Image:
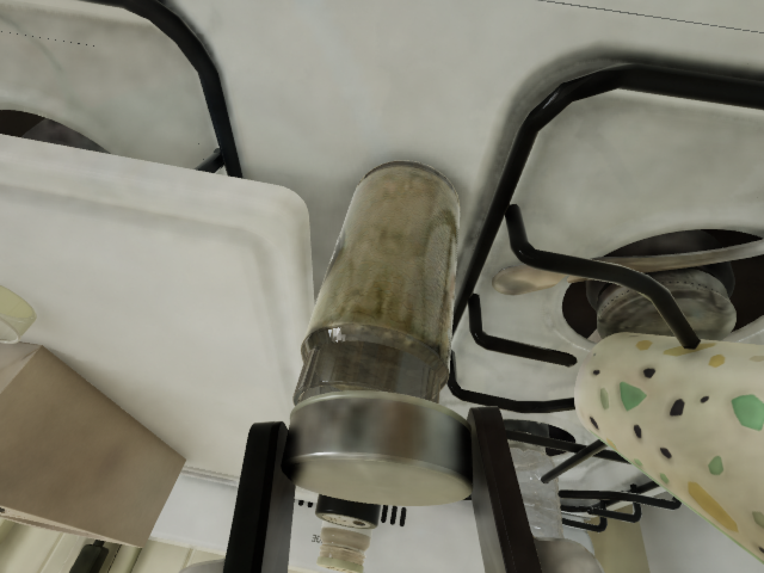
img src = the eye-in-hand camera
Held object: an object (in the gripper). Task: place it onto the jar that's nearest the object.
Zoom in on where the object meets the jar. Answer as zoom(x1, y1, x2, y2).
zoom(190, 203, 560, 573)
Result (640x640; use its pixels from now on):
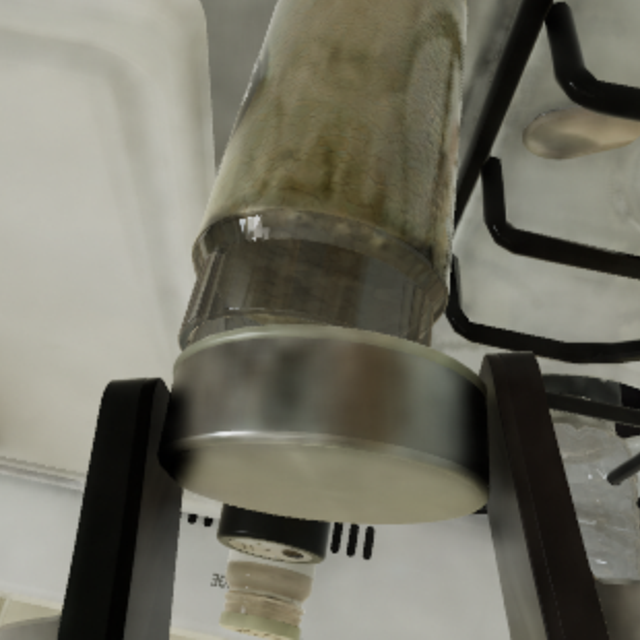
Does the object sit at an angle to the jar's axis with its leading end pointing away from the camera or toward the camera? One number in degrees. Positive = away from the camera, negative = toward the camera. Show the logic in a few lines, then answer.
If it were straight, the object would be seen about 70° from end-on
It's seen about 71° from end-on
Its tail end leans 71 - 70 = 1° away from the camera, so its leading end points toward the camera
Answer: -1
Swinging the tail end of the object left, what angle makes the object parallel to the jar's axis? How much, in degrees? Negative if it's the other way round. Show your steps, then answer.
Leading end at [330, 388]
10 mm back along its center line: [323, 460]
If it were straight, that would be at [317, 459]
The difference has a component of 5.6 px right
At about 7.31 px/mm, that's 5.6 / 7.31 = 0.8 mm
Its tail end leans asin(0.8 / 10) = 5° that way, so its leading end points left
Answer: 5
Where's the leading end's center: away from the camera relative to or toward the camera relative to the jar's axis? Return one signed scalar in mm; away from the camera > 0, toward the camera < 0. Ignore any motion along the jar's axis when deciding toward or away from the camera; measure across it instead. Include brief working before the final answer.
Leading end at [330, 388], jar at [300, 370]
Gap along the axis ≈ 2.9 mm
Pushed straight on, it lands at [333, 368]
Its miss has a component of 8.0 px toward the camera
Scale that way ≈ 2.52 px/mm
Offset = 8.0 / 2.52 = 3.2 mm
Answer: -3.2
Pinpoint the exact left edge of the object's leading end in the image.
[174, 369]
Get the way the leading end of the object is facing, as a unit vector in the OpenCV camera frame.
[0.09, -0.78, 0.62]
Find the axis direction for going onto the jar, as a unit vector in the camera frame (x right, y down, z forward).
[0.17, -0.76, 0.63]
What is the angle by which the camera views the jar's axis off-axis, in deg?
69
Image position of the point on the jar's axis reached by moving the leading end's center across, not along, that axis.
[296, 389]
